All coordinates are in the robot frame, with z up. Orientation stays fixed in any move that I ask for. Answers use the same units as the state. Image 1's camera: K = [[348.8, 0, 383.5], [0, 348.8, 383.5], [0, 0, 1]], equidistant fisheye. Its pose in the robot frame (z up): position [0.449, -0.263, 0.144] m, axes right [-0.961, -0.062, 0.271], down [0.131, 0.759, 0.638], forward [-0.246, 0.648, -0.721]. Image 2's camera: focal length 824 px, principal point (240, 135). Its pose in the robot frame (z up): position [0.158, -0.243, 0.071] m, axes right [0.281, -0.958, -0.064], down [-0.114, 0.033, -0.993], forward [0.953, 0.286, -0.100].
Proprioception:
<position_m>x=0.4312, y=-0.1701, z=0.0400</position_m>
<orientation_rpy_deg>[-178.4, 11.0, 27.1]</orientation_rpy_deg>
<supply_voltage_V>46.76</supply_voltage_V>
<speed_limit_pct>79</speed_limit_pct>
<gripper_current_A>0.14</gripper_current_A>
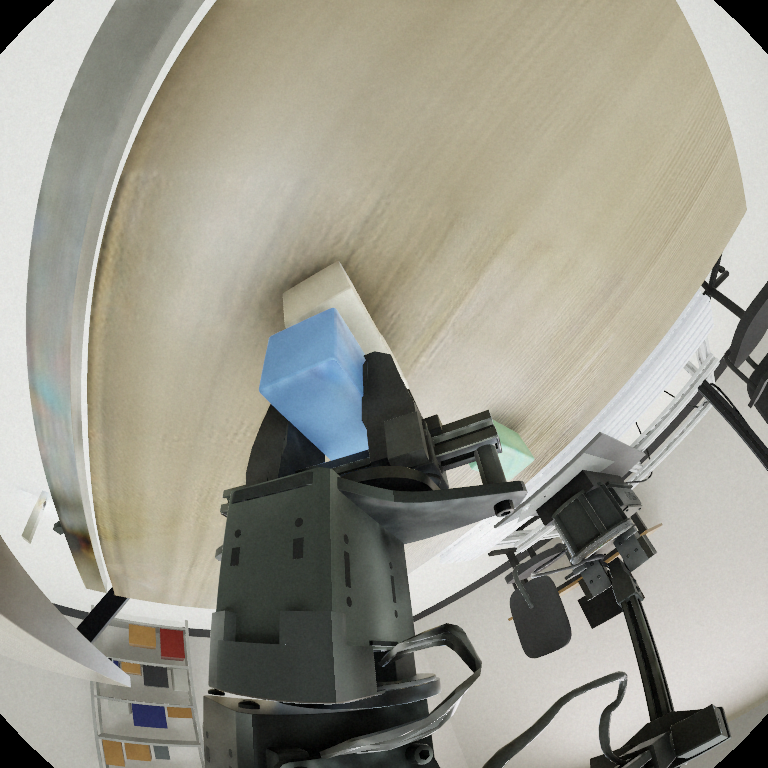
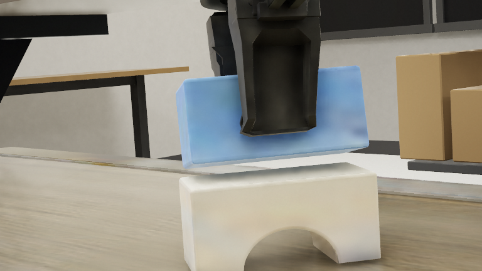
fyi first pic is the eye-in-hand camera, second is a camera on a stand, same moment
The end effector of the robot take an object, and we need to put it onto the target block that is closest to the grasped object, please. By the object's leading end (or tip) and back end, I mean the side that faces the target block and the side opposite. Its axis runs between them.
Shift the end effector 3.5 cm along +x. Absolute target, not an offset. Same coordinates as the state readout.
x=0.4662, y=-0.1701, z=0.0400

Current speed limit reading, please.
79%
